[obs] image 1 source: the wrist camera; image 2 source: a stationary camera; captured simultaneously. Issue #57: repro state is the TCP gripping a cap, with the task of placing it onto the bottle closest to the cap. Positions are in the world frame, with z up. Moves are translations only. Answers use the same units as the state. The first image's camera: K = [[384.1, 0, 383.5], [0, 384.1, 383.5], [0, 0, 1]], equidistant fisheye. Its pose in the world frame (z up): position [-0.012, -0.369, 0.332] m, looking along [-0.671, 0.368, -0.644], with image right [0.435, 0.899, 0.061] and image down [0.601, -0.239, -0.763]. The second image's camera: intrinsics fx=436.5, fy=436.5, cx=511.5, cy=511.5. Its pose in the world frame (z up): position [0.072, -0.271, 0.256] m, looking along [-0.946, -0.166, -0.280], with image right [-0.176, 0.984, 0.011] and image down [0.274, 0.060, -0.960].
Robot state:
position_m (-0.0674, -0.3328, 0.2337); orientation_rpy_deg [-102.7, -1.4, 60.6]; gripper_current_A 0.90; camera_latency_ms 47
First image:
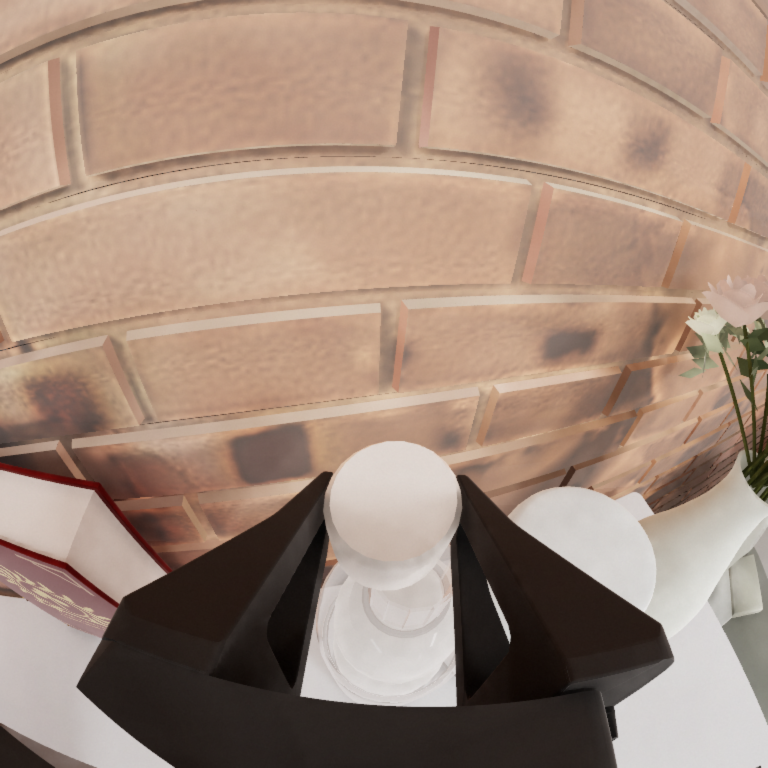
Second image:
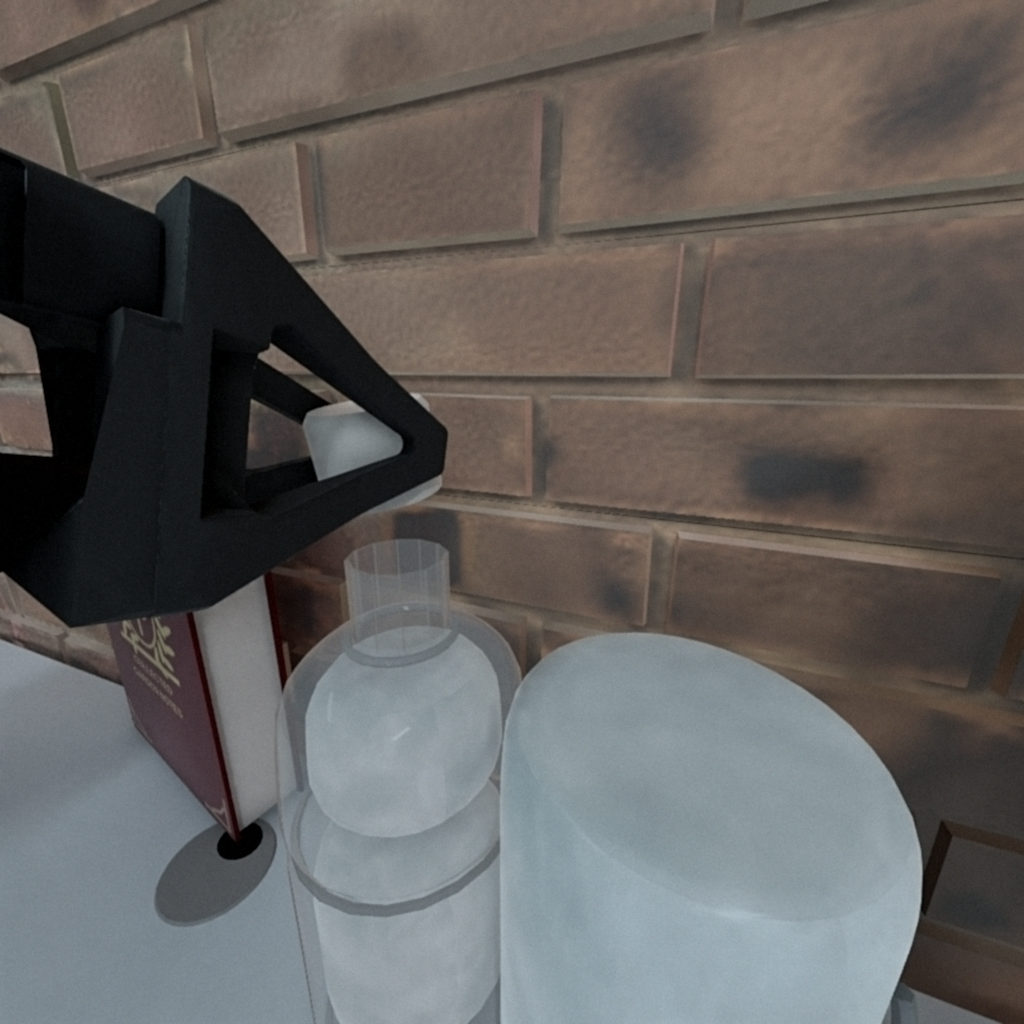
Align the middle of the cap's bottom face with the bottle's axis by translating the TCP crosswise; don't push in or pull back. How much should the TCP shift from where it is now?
(0.0092, 0.0071, 0.0000)
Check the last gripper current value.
0.90 A
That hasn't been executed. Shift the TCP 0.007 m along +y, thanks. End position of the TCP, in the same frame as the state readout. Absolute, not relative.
(-0.0674, -0.3258, 0.2337)
